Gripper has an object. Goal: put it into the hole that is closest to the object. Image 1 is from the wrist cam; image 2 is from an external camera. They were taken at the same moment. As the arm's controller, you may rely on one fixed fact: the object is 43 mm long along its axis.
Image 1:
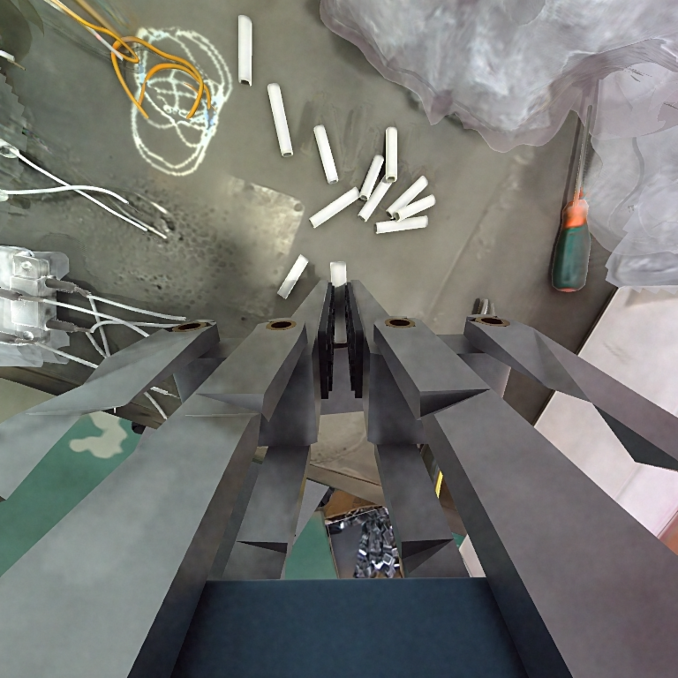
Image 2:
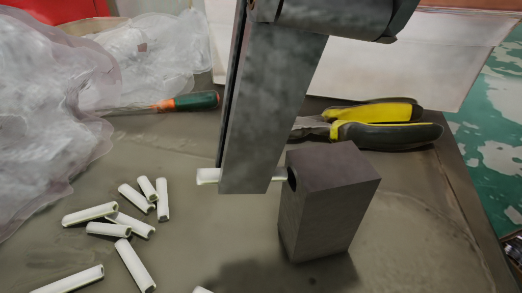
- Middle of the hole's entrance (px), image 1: (340,345)
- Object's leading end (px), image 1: (340,341)
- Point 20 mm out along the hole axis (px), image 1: (337,311)
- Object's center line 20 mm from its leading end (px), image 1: (339,306)
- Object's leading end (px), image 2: (285,173)
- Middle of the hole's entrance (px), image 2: (291,179)
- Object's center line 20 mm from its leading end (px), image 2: (245,175)
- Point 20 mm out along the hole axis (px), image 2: (252,186)
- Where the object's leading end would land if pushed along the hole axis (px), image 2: (291,172)
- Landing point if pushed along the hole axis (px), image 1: (341,347)

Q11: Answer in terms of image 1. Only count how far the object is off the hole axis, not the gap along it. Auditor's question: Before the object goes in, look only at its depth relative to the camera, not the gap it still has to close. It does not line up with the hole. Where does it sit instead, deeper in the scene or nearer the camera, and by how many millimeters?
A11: Nearer the camera, 4 mm

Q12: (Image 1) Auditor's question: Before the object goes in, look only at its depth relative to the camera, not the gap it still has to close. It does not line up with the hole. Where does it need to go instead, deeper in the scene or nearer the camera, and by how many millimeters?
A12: Deeper in the scene, 4 mm

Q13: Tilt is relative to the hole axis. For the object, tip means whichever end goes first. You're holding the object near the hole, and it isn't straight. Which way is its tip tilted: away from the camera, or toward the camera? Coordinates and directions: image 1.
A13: away

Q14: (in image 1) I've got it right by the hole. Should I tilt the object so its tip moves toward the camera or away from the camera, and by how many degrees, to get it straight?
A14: Tip toward the camera, 8.4°

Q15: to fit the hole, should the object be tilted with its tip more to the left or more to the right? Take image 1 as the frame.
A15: right

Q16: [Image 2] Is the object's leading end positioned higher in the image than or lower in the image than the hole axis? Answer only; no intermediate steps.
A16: Higher

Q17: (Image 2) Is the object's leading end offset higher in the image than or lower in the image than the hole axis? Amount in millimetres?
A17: 3 mm higher
